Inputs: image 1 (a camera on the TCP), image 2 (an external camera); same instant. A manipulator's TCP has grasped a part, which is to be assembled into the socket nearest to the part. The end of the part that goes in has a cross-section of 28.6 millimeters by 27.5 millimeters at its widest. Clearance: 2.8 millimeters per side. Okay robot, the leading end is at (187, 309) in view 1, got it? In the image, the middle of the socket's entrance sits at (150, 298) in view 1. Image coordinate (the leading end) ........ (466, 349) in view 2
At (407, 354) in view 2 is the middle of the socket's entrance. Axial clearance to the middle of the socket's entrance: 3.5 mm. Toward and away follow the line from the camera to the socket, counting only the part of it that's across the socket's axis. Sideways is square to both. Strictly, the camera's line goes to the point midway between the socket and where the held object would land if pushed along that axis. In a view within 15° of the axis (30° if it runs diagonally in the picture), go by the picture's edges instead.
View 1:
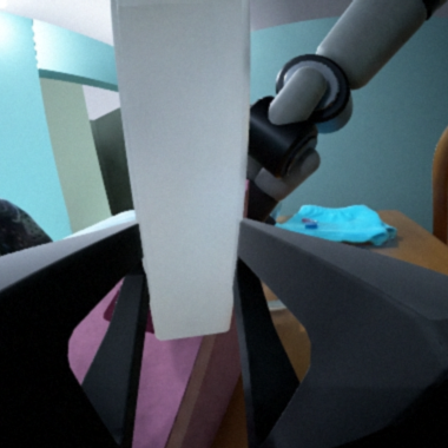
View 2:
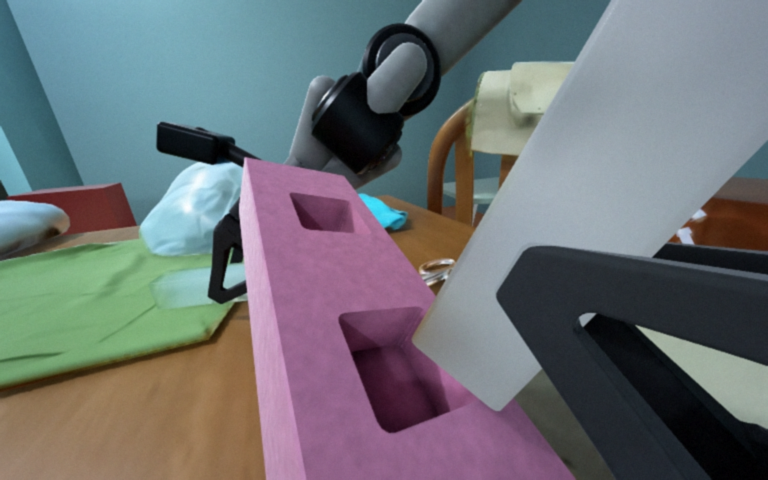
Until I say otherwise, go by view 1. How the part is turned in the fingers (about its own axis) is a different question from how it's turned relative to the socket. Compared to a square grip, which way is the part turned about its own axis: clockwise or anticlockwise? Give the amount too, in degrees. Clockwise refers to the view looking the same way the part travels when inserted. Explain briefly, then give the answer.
Across its leading end, its midline runs from (152, 314) to (221, 304)
Square in the fingers, that would run from (152, 309) to (222, 309)
So it's rolled about 11° anticlockwise
So: Anticlockwise, 11°
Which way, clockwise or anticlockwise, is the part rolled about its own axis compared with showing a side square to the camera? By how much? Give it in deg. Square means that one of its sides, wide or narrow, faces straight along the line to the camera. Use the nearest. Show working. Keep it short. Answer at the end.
Across its leading end, its midline runs from (152, 314) to (221, 304)
Square to the camera, that would run from (152, 310) to (222, 308)
So it's rolled about 8° anticlockwise
So: Anticlockwise, 8°
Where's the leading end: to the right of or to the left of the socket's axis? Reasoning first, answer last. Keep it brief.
Leading end at (187, 309), socket at (150, 298)
Gap along the axis ≈ 3.5 mm
Pushed straight in, it lands at (188, 315)
Its miss has a component of 34.4 px to the right
Scale that way ≈ 2.42 px/mm
Offset = 34.4 / 2.42 = 14.2 mm
So: Right
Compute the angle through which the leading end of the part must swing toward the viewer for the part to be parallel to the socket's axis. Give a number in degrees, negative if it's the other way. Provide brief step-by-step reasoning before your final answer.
If it were straight, the part would be seen about 40° from end-on
It's seen about 42° from end-on
Its tail end leans 42 - 40 = 2° away from the viewer, so its leading end points toward the viewer
So: -2
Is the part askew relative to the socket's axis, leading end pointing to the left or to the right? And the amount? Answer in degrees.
Left, 1°
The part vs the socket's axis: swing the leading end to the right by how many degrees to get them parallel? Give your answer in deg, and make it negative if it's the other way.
1
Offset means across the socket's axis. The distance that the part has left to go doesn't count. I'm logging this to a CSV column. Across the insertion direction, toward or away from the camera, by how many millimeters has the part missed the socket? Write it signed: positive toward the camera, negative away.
12.0
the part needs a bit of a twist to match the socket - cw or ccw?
cw
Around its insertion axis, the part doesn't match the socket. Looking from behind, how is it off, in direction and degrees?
Counter-clockwise by 27°
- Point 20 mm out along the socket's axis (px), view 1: (143, 262)
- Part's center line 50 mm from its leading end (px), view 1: (182, 188)
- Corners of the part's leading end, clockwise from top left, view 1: (149, 290), (213, 281), (231, 331), (156, 343)
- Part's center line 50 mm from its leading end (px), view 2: (573, 201)
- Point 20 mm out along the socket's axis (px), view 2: (439, 305)
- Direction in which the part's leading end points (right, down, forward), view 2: [-0.34, 0.83, 0.44]
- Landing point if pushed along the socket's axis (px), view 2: (461, 356)
